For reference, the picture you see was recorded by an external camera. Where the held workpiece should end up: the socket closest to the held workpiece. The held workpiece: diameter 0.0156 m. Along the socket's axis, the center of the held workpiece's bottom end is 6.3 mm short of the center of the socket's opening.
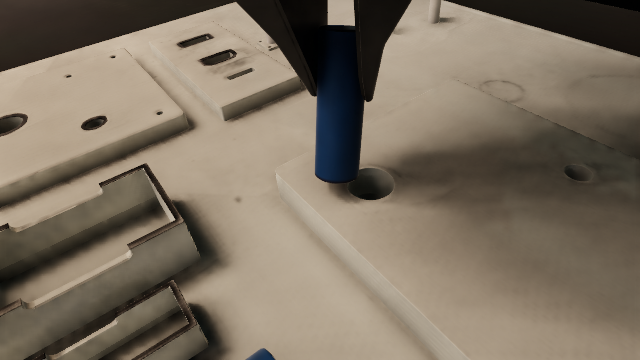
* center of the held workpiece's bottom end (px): [336, 174]
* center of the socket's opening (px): [370, 183]
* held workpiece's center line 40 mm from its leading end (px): [342, 58]
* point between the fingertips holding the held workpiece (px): [342, 83]
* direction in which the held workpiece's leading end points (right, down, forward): [-0.03, 0.90, 0.44]
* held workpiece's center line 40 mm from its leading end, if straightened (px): [329, 70]
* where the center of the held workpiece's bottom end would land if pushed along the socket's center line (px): [337, 187]
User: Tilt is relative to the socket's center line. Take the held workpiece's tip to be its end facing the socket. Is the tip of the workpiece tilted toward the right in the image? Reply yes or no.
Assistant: no
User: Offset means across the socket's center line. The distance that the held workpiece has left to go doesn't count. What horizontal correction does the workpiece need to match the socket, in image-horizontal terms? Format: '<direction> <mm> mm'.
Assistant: right 12.1 mm
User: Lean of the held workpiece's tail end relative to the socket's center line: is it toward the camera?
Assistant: no
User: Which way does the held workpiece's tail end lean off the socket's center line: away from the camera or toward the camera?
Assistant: away
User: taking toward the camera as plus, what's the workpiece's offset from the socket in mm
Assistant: +2.0 mm
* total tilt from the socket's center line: 17°
